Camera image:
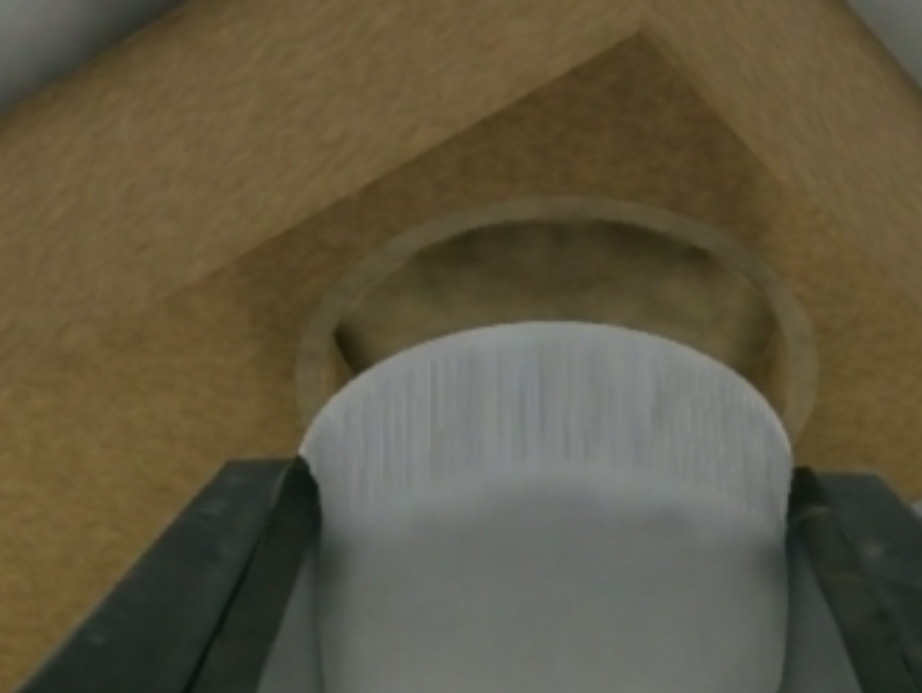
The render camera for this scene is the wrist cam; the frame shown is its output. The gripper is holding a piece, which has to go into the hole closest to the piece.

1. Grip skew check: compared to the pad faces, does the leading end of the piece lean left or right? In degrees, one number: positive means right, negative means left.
-1

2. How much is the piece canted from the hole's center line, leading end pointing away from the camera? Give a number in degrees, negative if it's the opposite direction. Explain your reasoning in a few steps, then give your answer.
Leading end at x=544, y=479
10 mm back along its center line: x=548, y=631
If it were straight, that would be at x=547, y=624
The difference has a component of 7.6 px away from the camera
At about 11.52 px/mm, that's 7.6 / 11.52 = 0.7 mm
Its back end leans asin(0.7 / 10) = 4° that way, so its leading end points toward the camera
Answer: -4

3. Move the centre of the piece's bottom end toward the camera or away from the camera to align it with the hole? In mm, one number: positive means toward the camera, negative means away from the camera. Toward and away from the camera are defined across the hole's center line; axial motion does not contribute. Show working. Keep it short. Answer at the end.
Leading end at x=544, y=479, hole at x=557, y=385
Gap along the axis ≈ 12.1 mm
Pushed straight in, it lands at x=540, y=323
Its miss has a component of 62.3 px toward the camera
Scale that way ≈ 11.24 px/mm
Offset = 62.3 / 11.24 = 5.5 mm
Answer: -5.5
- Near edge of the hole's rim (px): x=552, y=216
